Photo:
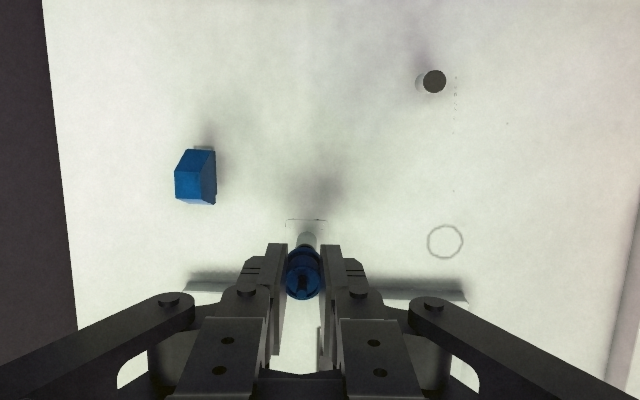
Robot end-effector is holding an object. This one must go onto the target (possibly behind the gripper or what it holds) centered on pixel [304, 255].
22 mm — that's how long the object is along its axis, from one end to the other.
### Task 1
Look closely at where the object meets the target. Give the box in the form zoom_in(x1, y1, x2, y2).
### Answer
zoom_in(240, 200, 340, 300)
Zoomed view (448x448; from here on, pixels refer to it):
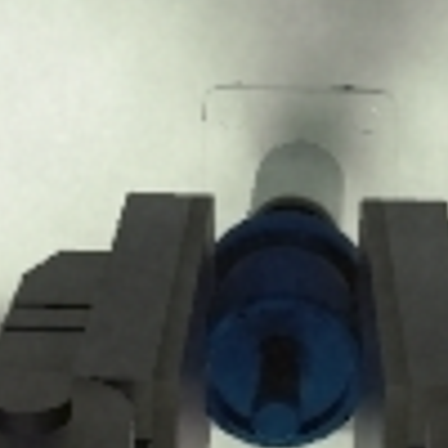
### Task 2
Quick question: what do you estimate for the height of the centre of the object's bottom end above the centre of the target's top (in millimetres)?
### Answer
2
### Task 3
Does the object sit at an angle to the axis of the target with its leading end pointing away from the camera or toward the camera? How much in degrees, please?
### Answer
4° toward
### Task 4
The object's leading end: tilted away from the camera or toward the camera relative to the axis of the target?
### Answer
toward
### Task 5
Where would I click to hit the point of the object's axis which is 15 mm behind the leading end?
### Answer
(282,371)
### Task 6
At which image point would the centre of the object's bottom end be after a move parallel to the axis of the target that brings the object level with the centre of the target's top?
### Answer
(287,278)
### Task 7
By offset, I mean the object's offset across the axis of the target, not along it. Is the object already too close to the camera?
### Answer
No
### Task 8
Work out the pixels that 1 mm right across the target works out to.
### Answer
12.0
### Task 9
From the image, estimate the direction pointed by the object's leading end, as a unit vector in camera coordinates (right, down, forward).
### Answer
[-0.02, -0.30, 0.95]
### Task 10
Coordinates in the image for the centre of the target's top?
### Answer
(291,248)
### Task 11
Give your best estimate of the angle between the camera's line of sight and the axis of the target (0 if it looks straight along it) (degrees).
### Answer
21
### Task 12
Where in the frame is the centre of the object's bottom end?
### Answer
(286,284)
